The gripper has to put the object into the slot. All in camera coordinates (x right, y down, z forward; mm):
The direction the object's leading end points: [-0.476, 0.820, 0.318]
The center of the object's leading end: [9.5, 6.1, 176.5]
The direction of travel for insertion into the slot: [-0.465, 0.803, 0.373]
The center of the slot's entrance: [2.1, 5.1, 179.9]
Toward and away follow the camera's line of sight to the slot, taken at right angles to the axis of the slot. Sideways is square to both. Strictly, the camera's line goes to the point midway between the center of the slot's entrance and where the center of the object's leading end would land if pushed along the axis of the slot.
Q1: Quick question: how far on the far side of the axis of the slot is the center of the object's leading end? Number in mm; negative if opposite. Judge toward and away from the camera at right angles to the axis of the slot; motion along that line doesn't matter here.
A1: -1.8
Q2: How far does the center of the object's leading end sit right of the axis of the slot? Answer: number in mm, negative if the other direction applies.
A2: 7.1
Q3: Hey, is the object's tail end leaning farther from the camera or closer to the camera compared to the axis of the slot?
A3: Farther
